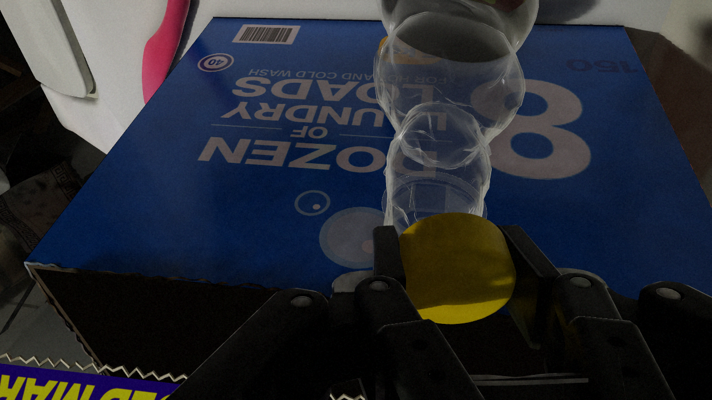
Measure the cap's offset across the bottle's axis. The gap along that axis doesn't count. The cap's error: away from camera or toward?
Toward the camera.
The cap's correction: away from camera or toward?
Away from the camera.
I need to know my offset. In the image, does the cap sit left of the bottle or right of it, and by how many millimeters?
Right of it, 6.9 mm
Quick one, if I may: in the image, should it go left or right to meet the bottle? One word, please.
left
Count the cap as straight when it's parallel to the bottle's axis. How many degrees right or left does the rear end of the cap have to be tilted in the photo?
11° left.
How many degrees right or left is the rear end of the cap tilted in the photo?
11° right.
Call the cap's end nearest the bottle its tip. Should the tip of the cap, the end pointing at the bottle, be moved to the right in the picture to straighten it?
Yes
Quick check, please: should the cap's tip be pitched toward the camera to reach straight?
Yes
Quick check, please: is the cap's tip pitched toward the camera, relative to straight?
No
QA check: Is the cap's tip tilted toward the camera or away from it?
The tip is tilted 3° away from the camera.
